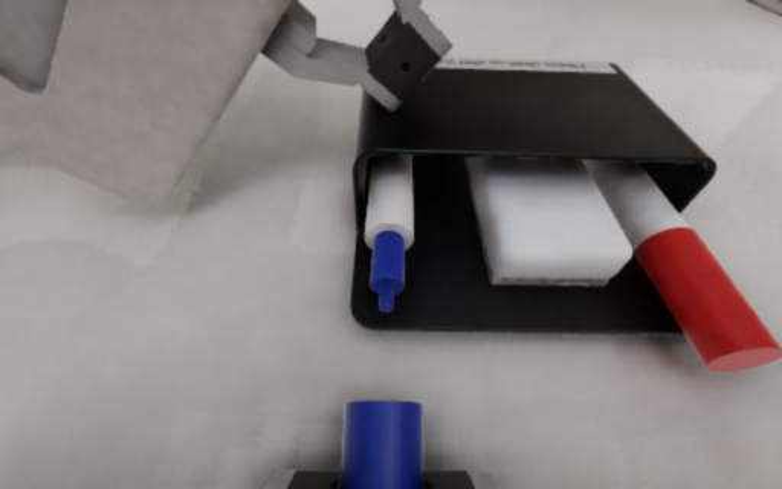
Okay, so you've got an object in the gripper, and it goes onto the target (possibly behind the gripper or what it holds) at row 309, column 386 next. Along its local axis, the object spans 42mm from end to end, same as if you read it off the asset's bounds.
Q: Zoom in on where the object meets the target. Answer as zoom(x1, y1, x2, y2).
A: zoom(220, 189, 520, 489)
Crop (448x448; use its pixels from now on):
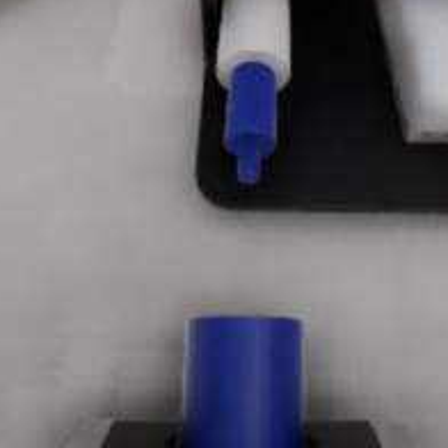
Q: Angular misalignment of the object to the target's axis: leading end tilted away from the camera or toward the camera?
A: toward
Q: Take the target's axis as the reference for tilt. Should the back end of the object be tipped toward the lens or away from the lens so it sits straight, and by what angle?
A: Toward the lens, 10°
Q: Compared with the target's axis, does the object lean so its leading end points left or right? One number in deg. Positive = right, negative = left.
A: -1
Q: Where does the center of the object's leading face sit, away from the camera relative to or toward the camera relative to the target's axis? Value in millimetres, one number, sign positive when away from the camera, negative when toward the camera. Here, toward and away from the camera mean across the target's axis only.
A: -2.0
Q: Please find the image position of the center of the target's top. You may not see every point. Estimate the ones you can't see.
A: [248, 180]
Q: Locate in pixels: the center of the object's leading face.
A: [244, 322]
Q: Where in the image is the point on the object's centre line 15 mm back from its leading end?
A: [243, 433]
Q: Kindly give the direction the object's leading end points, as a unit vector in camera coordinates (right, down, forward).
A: [0.01, -0.86, 0.50]
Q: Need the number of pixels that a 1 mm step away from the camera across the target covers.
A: 2.5
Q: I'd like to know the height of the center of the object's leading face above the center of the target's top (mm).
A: 27.1 mm
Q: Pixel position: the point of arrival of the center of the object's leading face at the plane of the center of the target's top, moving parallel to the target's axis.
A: [248, 175]
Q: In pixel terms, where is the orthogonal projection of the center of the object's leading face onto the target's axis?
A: [245, 325]
